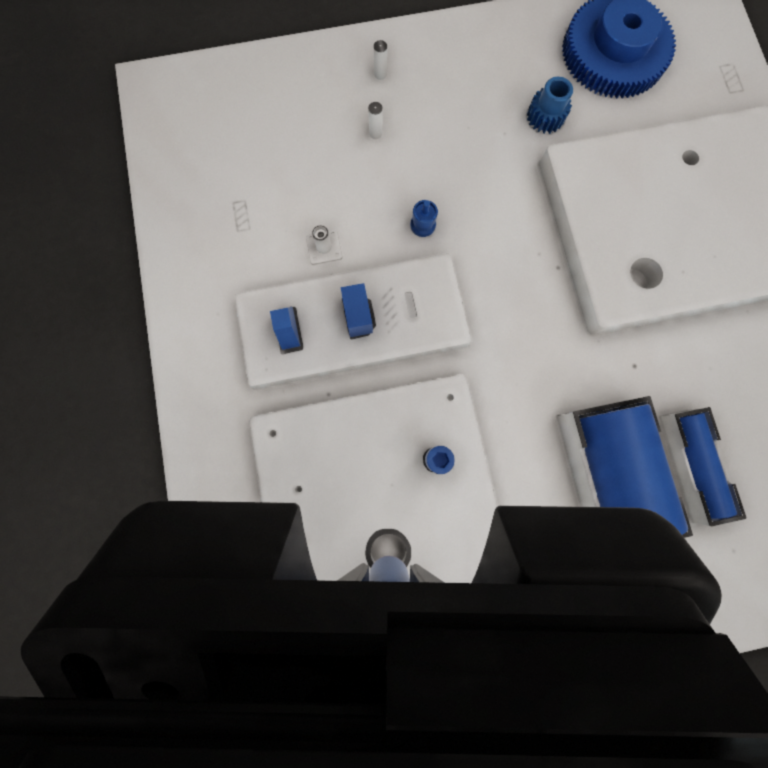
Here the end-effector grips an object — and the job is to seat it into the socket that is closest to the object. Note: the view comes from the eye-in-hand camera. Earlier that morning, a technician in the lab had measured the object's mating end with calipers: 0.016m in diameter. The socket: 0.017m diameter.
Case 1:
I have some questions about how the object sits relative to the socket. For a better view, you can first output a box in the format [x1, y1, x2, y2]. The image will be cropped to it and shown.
[330, 510, 440, 620]
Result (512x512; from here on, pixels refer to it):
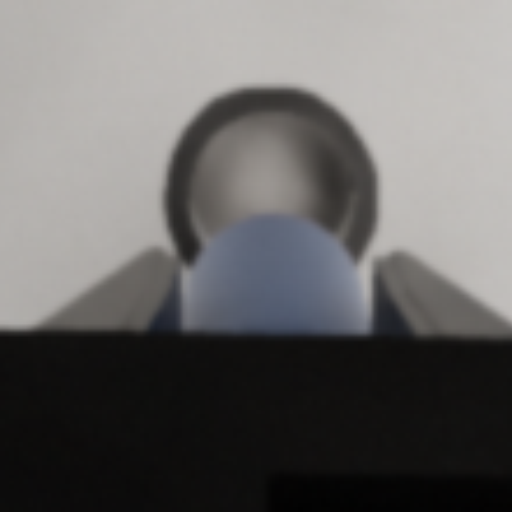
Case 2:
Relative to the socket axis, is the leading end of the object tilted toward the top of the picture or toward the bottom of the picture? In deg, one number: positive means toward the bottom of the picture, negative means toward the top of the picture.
1.1
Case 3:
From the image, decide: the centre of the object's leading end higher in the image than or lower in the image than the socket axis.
lower
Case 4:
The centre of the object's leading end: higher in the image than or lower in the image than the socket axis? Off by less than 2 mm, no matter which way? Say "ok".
lower
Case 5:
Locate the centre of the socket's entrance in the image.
(272,198)
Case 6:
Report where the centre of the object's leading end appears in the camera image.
(274,308)
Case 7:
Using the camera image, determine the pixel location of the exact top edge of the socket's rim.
(272,110)
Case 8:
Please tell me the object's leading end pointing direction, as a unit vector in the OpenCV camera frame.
[0.00, 0.19, 0.98]
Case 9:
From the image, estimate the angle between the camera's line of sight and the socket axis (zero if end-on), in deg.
11.3
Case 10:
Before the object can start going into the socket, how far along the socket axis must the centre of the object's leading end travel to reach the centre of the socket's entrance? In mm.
Hard to tell from nearly end-on: roughly 27 to 51 mm. A look from the side would help.
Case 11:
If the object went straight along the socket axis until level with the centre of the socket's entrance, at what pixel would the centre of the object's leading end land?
(268,230)
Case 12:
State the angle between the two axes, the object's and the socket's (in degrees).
1.3
